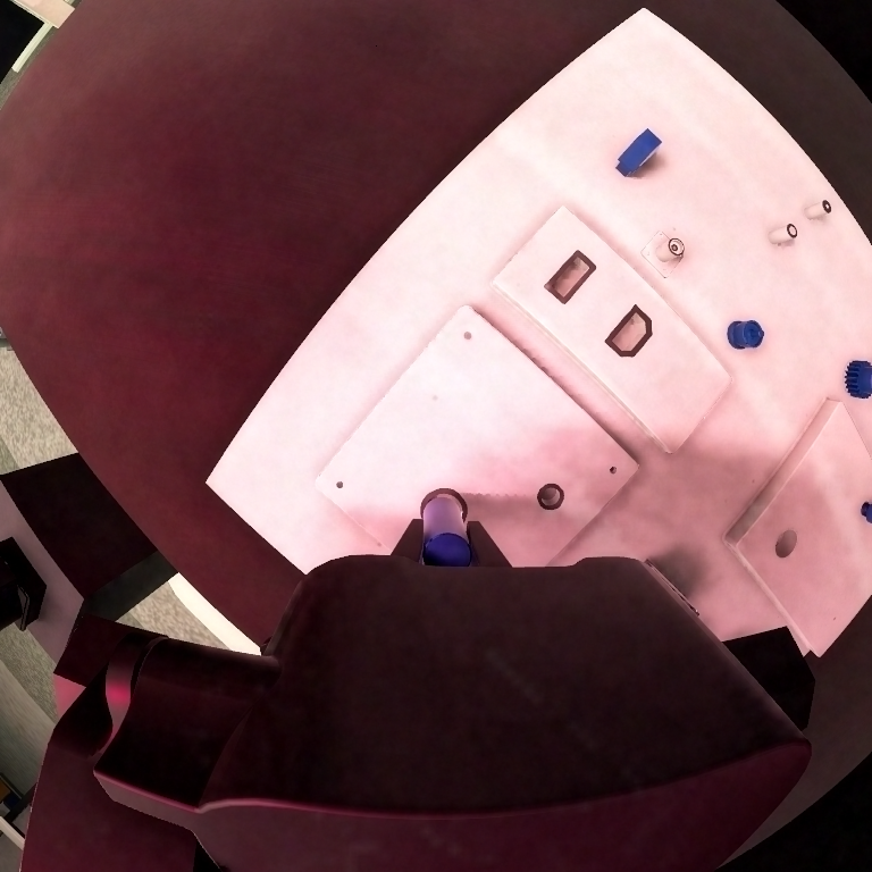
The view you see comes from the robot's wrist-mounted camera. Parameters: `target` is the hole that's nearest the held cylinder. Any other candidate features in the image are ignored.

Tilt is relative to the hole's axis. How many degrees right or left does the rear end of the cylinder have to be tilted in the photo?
5° left.

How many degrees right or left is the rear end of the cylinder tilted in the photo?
5° right.

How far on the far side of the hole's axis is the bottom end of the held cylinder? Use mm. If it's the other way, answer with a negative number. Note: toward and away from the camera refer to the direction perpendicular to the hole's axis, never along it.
-2.6

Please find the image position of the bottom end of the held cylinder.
(441, 514)

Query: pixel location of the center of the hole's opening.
(443, 511)

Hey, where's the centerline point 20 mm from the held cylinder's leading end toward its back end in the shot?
(443, 528)

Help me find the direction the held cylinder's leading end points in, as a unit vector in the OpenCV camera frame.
[-0.02, -0.09, 1.00]

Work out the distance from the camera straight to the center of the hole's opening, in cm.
20.3 cm

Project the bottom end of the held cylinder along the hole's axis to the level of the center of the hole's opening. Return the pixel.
(443, 505)

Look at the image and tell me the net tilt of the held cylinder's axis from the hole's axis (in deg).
7
